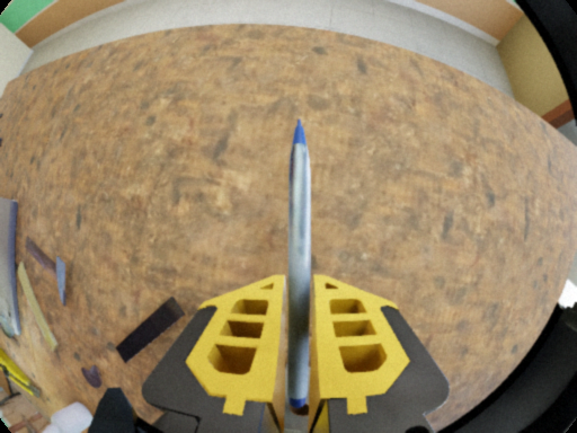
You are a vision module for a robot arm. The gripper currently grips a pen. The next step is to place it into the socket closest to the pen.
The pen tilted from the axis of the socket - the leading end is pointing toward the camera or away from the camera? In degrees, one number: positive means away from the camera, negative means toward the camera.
3

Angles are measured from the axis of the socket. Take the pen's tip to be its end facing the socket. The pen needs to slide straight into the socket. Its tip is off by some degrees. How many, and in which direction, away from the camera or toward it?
3 degrees, away from the camera.

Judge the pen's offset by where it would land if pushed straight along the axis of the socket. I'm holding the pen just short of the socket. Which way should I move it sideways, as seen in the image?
Right.

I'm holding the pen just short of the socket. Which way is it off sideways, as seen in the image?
Left.

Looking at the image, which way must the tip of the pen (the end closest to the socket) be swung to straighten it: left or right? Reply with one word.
left
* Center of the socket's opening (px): (301, 409)
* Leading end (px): (297, 404)
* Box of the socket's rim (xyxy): [290, 402, 312, 415]
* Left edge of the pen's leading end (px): (289, 403)
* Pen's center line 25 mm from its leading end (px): (297, 363)
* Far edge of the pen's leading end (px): (298, 399)
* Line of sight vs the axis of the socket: 51°
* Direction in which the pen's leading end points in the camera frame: [0.00, 1.00, -0.07]
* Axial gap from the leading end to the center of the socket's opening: 2 mm
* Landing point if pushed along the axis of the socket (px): (296, 407)
